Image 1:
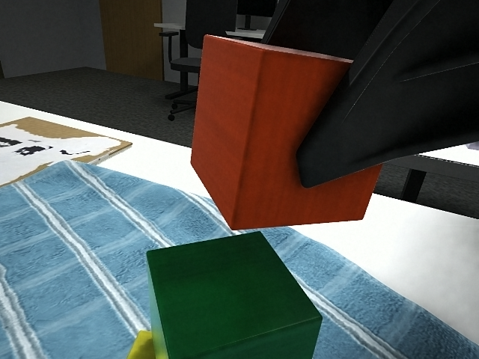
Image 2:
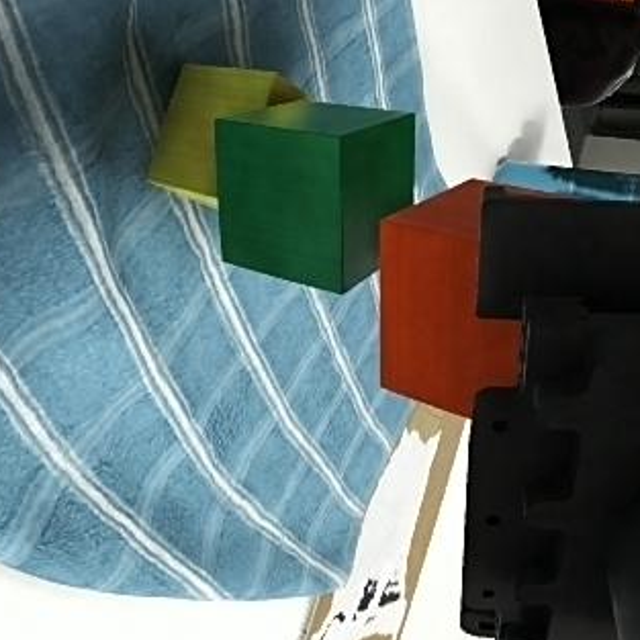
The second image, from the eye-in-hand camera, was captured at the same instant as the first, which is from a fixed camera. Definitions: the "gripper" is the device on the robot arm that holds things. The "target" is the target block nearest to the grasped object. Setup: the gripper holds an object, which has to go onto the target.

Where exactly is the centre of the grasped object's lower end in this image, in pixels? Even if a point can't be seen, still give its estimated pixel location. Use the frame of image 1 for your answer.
(269,190)

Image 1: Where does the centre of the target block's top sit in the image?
(226,280)

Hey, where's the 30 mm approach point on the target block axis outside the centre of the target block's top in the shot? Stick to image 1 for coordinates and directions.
(231,209)

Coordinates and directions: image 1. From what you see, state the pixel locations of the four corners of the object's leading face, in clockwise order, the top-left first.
(189,164), (292,164), (363,221), (230,232)

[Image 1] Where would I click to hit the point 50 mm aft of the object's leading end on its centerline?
(299,51)

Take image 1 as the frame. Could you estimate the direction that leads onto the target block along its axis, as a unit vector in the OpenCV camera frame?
[-0.07, 0.89, 0.46]

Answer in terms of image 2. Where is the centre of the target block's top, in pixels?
(382,198)

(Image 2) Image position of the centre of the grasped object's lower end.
(427,277)

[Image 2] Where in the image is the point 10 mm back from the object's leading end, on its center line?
(457,285)

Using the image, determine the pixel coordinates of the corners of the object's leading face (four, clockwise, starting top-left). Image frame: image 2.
(378,219), (471,176), (463,320), (378,388)

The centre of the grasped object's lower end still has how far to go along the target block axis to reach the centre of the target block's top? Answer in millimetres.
26.0 mm

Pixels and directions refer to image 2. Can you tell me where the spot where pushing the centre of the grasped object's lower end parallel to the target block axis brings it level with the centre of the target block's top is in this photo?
(349,261)

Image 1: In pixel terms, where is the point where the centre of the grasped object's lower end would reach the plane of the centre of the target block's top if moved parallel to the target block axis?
(262,244)

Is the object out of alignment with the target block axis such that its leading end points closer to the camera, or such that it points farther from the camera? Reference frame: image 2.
farther

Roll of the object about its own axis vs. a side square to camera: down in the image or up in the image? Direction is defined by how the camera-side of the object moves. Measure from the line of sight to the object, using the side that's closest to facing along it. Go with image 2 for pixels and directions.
down

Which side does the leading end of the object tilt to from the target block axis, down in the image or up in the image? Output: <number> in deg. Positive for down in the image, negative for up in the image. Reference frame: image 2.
-4

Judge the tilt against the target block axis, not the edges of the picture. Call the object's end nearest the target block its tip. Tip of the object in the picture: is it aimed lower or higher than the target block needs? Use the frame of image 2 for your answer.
higher

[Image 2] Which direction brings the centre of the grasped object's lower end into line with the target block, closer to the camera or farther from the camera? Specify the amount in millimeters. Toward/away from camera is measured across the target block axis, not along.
farther, 13.7 mm

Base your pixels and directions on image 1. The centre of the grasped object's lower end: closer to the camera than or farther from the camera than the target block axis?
farther

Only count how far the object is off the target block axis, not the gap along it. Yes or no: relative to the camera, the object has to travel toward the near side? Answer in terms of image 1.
Yes
